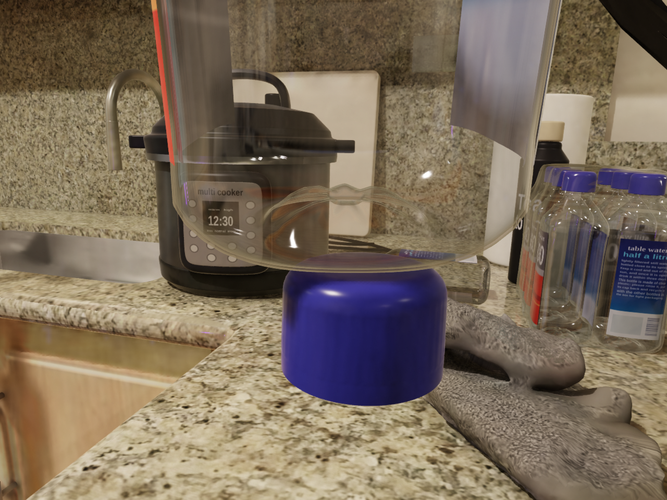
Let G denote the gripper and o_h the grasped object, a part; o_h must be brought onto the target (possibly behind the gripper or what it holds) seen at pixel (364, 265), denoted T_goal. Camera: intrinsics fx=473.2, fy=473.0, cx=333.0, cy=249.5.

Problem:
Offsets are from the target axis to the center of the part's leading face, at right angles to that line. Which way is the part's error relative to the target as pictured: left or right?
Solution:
Left
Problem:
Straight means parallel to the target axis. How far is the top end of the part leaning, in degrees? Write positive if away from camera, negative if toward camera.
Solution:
-10°
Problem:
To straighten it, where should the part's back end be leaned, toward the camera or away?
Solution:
It should be leaned away from the camera.
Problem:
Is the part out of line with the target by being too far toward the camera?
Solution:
No
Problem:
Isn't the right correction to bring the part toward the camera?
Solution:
Yes
